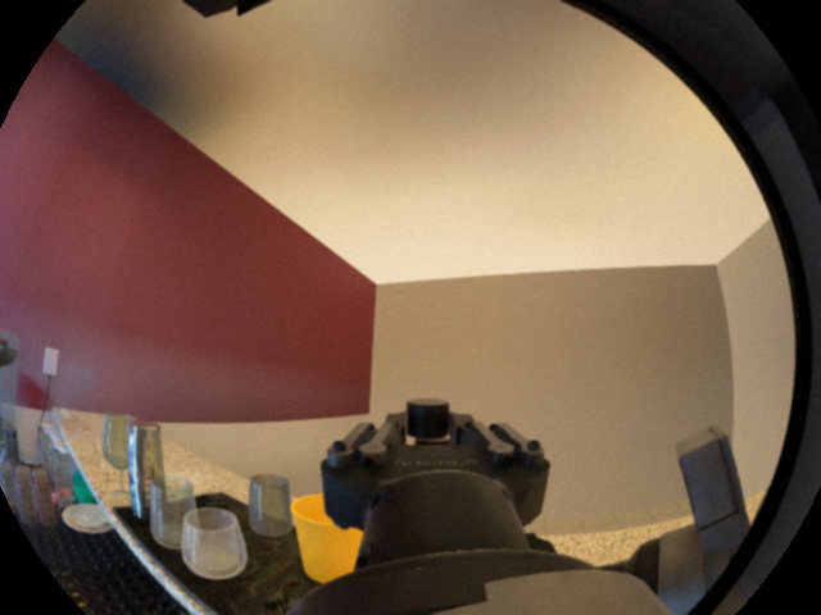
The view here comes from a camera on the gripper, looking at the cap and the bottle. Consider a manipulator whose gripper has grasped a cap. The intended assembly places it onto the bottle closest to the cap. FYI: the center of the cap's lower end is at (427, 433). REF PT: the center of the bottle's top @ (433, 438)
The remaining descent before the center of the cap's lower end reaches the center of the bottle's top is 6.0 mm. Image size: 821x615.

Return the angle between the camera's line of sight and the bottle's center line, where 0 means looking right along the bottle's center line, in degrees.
81

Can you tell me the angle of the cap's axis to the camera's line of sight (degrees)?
74

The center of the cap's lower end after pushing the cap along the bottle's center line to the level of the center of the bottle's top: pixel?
(427, 441)

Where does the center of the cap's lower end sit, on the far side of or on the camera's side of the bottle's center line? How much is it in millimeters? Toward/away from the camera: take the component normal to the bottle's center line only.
Hard to tell from this view: probably between 32.0 mm to the camera's side and 6.0 mm to the camera's side. I'd look again from closer, or from another side.

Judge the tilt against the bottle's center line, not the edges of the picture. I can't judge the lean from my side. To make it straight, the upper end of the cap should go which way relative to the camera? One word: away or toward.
away

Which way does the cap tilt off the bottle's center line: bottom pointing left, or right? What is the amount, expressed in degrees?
0°

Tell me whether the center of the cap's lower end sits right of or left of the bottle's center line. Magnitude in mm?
4.4 mm left

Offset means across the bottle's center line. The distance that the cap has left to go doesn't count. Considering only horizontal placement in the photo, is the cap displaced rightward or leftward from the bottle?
It's displaced leftward.
